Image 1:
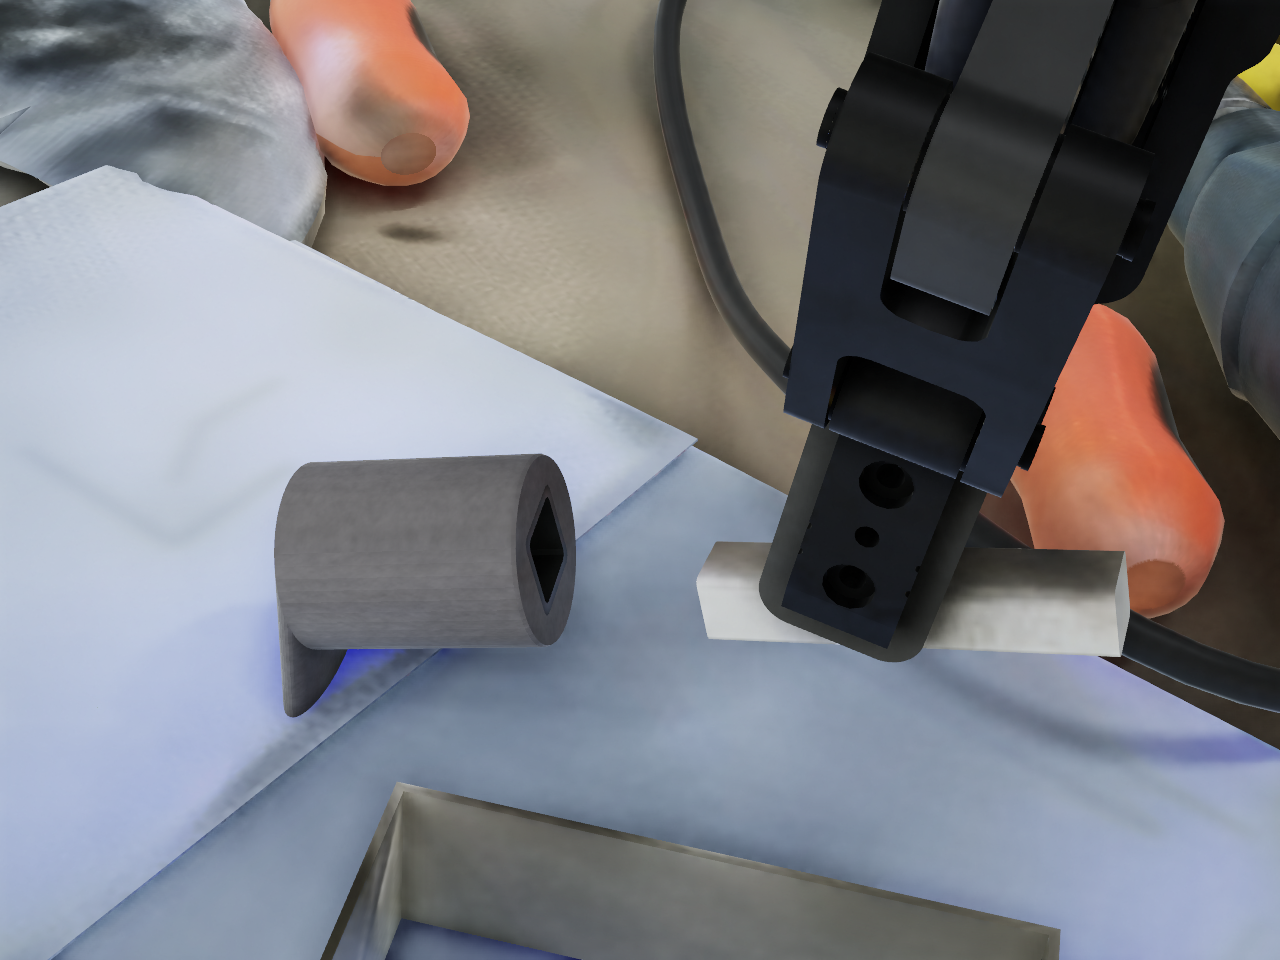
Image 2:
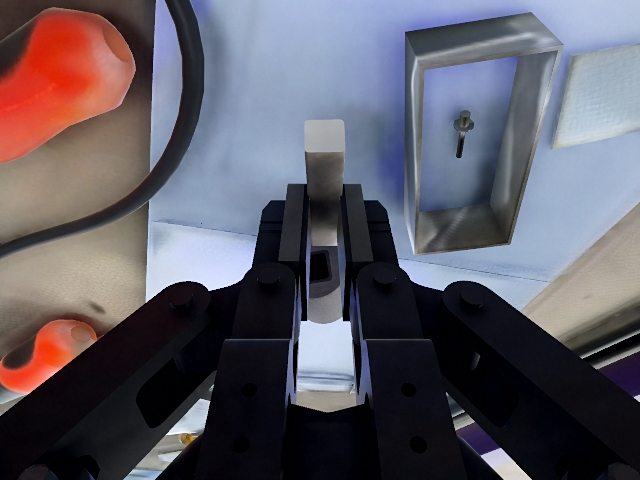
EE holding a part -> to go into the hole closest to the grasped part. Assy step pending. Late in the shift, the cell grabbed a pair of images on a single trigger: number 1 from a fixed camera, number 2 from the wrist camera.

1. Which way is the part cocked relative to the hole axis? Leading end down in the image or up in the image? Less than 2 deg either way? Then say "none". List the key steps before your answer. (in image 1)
Leading end at (713,589)
50 mm back along its center line: (1088,602)
If it were straight, that would be at (1092,583)
The difference has a component of 18.7 px down in the image
At about 7.9 px/mm, that's 18.7 / 7.9 = 2.4 mm
Its rear end leans asin(2.4 / 50) = 3° that way, so its leading end points up in the image
Answer: Up

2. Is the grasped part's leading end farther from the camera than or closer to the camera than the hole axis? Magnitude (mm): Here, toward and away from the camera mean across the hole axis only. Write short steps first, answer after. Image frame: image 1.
Image 1: leading end at (713,589), hole at (547,550)
Image 2: leading end at (324,233), hole at (313,267)
Let g be the gap along the axis, d the offset away from image 1's camera, and s the offset downward in image 1
s ≈ 6.0 mm
In image 1 it looks 22.3 mm out along the axis: 0.95 g + 0.32 d = 22.3
In image 2 it looks 7.8 mm across the axis (right is positive): -0.61 d + 0.79 s = 7.8
Solving: g = 25.2 mm, d = -5.0 mm
Answer: 5.0 mm closer

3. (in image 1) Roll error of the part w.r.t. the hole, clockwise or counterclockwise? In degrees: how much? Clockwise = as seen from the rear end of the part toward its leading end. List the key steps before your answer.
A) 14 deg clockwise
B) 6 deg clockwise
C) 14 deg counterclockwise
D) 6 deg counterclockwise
Across its leading end, its midline runs from (706,559) to (719,620)
Matched to the hole, that would run from (705,561) to (720,617)
So it's rolled about 6° clockwise
Answer: B

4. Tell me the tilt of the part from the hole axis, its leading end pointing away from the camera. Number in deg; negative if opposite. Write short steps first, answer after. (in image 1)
If it were straight, the part would be seen about 76° from end-on
It's seen about 70° from end-on
Its rear end leans 76 - 70 = 6° closer to the camera, so its leading end points farther from the camera
Answer: +6

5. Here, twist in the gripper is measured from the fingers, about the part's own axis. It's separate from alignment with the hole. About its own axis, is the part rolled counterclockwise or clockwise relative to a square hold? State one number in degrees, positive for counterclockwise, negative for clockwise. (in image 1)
+1

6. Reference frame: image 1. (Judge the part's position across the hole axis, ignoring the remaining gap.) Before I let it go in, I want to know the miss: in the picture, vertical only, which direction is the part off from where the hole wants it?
Down

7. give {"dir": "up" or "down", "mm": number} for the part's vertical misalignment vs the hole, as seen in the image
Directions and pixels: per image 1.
{"dir": "down", "mm": 6.0}
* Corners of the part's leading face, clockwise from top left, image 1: (717,538), (730,598), (708,641), (695,580)
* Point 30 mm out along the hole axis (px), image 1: (755,545)
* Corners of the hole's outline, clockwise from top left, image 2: (298,256), (325,252), (329,277), (301,282)
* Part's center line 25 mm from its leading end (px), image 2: (324,197)
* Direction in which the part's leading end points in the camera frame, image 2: [0.01, 0.43, 0.90]
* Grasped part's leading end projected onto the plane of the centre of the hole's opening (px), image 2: (331,261)
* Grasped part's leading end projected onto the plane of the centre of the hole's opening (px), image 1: (536,592)

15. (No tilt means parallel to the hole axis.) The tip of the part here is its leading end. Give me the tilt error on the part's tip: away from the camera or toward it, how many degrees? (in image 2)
Away from the camera, 3°

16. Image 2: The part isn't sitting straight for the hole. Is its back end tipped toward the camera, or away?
Toward
